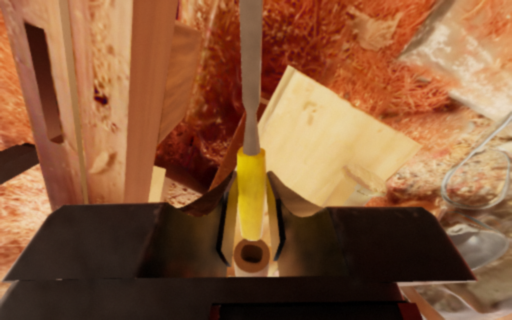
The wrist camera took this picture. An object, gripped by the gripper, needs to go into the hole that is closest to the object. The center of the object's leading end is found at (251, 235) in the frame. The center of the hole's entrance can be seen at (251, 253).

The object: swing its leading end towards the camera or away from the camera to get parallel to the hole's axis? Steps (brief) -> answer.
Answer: Leading end at (251, 235)
50 mm back along its center line: (251, 206)
If it were straight, that would be at (251, 203)
The difference has a component of 3.0 px towards the camera
At about 0.8 px/mm, that's 3.0 / 0.8 = 3.8 mm
Its back end leans asin(3.8 / 50) = 4° that way, so its leading end points away from the camera
Answer: Towards
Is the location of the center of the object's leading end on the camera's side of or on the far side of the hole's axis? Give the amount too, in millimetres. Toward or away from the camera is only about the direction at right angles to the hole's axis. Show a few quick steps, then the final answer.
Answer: Leading end at (251, 235), hole at (251, 253)
Gap along the axis ≈ 32.5 mm
Pushed straight in, it lands at (251, 251)
Its miss has a component of 2.0 px away from the camera
Scale that way ≈ 0.82 px/mm
Offset = 2.0 / 0.82 = 2.4 mm
Answer: Far side, 2.4 mm
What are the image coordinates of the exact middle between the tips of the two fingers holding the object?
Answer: (251, 169)
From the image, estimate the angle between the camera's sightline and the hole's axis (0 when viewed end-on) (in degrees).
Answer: 29°
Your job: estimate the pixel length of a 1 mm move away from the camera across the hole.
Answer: 0.8
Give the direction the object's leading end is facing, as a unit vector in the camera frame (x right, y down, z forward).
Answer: [-0.01, 0.80, 0.61]
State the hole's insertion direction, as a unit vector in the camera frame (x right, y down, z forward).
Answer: [-0.02, 0.84, 0.54]
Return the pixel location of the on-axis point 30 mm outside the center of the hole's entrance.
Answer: (251, 238)
